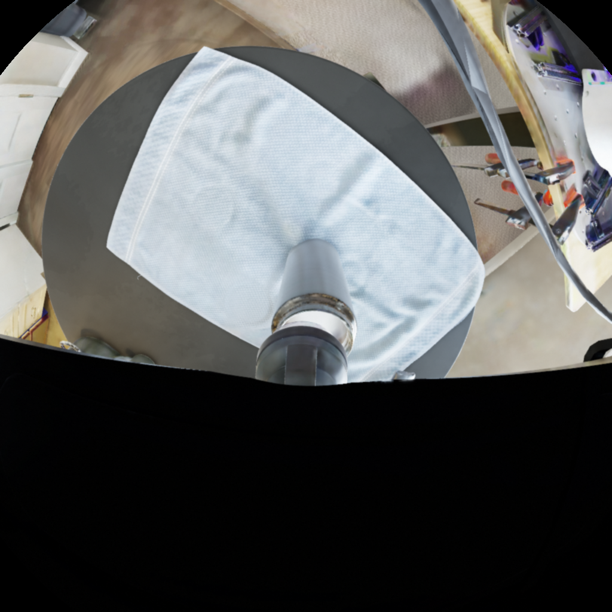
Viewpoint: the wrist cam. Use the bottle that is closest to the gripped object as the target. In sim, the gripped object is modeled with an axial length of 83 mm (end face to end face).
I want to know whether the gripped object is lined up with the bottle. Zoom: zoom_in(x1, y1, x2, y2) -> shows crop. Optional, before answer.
zoom_in(200, 270, 360, 430)
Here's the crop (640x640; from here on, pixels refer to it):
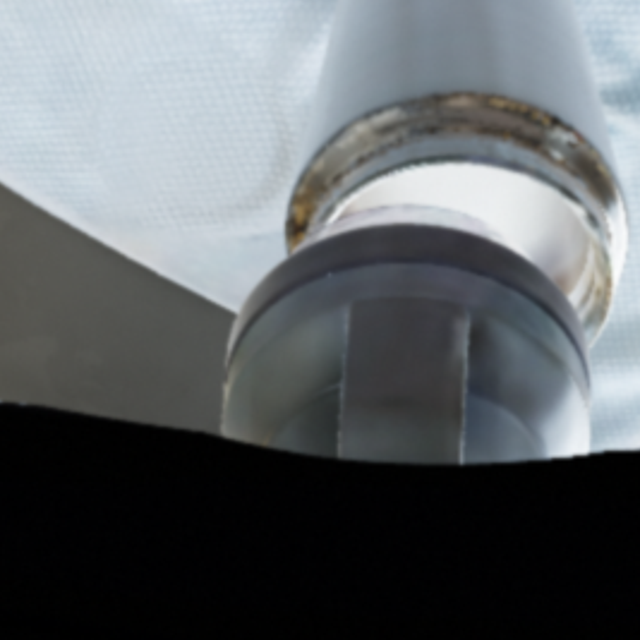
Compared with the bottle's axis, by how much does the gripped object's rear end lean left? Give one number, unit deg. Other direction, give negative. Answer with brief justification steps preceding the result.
Leading end at (410, 330)
30 mm back along its center line: (406, 412)
If it were straight, that would be at (406, 421)
The difference has a component of 0.1 px right
At about 4.75 px/mm, that's 0.1 / 4.75 = 0.0 mm
Its rear end leans asin(0.0 / 30) = 0° that way
Final answer: 0
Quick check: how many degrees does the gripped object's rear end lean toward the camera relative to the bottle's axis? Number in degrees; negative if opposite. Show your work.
If it were straight, the gripped object would be seen about 40° from end-on
It's seen about 36° from end-on
Its rear end leans 40 - 36 = 4° toward the camera, so its leading end points away from the camera
Final answer: 4
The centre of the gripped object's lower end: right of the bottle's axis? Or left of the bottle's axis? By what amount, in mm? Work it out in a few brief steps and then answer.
Leading end at (410, 330), bottle at (457, 294)
Gap along the axis ≈ 4.7 mm
Pushed straight in, it lands at (410, 317)
Its miss has a component of 46.6 px left
Scale that way ≈ 4.26 px/mm
Offset = 46.6 / 4.26 = 10.9 mm
Final answer: left, 10.9 mm
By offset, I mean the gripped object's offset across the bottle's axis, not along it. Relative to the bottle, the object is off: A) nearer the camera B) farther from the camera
B
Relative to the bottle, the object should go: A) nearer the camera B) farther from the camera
A
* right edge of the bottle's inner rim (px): (607, 295)
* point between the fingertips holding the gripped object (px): (398, 548)
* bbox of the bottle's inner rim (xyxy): [308, 166, 608, 400]
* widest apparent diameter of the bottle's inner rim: 299 px
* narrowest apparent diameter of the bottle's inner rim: 234 px
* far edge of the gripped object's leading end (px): (410, 438)
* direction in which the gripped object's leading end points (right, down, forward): [0.02, -0.43, 0.90]
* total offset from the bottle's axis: 13.1 mm
